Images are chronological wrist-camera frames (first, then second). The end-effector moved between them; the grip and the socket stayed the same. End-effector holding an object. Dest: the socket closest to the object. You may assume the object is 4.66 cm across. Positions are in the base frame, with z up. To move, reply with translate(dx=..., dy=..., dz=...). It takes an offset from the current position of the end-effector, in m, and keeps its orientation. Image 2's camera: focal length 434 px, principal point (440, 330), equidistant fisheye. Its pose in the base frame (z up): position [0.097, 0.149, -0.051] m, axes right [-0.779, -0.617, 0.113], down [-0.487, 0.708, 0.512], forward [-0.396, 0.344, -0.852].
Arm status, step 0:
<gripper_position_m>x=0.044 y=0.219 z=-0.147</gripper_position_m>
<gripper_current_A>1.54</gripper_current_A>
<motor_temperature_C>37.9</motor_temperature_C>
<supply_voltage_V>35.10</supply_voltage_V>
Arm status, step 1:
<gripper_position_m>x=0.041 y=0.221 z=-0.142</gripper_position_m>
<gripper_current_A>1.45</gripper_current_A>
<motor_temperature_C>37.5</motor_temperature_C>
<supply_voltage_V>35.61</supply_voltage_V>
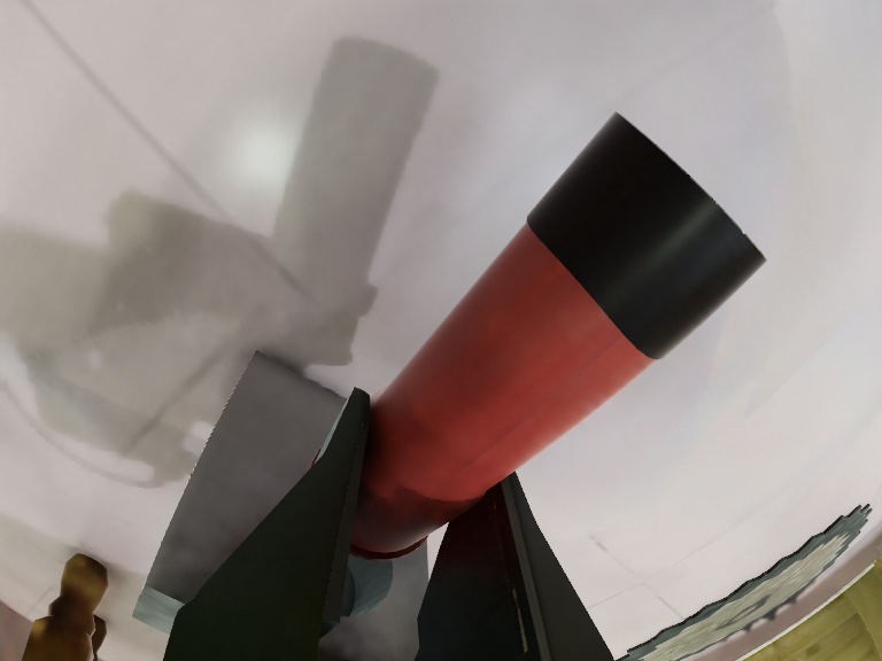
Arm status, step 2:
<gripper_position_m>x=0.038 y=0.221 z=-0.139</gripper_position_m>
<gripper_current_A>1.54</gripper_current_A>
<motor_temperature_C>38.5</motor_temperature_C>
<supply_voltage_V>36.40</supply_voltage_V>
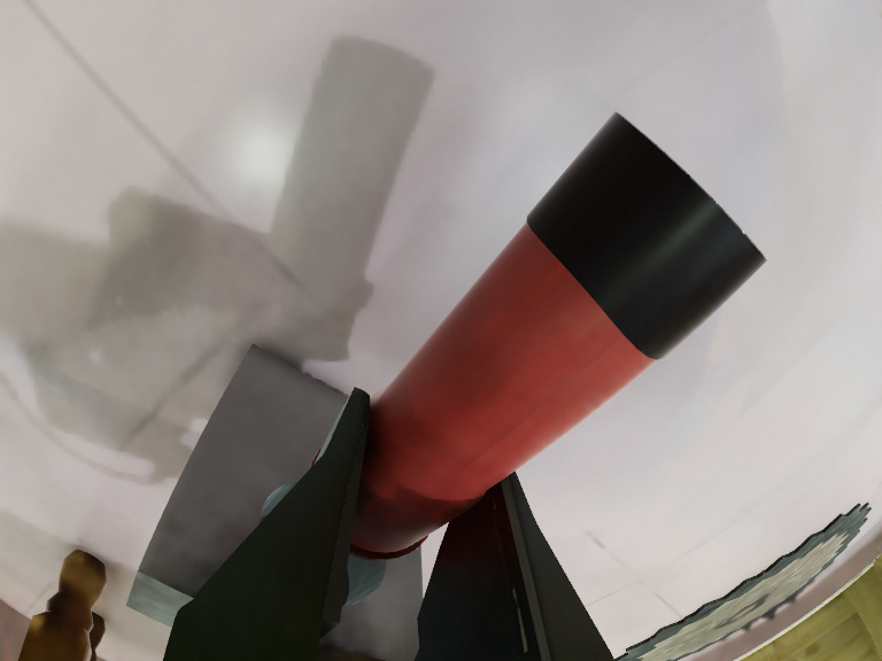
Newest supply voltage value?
36.40 V
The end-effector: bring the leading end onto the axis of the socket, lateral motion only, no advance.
translate(dx=0.005, dy=0.000, dz=0.009)
